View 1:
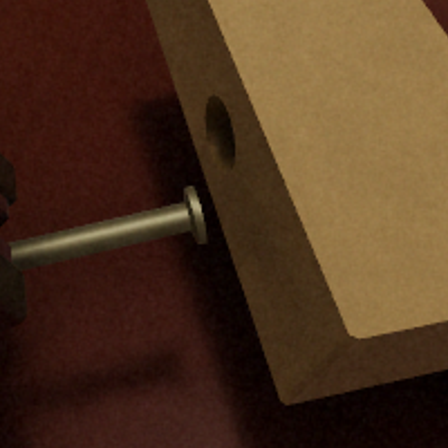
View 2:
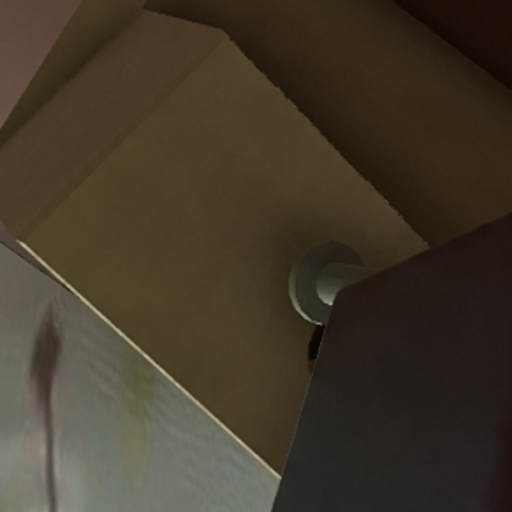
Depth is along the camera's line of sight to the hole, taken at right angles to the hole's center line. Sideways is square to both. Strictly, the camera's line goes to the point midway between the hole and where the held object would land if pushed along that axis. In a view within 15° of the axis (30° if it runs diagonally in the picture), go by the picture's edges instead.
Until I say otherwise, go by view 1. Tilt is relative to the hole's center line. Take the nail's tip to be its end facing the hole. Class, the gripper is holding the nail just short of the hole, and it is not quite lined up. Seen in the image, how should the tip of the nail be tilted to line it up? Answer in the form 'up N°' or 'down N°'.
down 4°
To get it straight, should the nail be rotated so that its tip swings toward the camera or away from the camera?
Away from the camera
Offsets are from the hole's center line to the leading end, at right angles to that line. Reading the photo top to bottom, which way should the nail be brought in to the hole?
Toward the top
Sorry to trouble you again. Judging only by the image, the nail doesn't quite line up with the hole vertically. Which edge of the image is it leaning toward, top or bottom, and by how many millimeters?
Bottom, 8.2 mm
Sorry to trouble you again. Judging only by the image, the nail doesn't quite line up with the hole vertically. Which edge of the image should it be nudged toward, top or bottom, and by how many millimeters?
Top, 8.2 mm
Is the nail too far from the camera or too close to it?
Too close to the camera, by 2.5 mm.
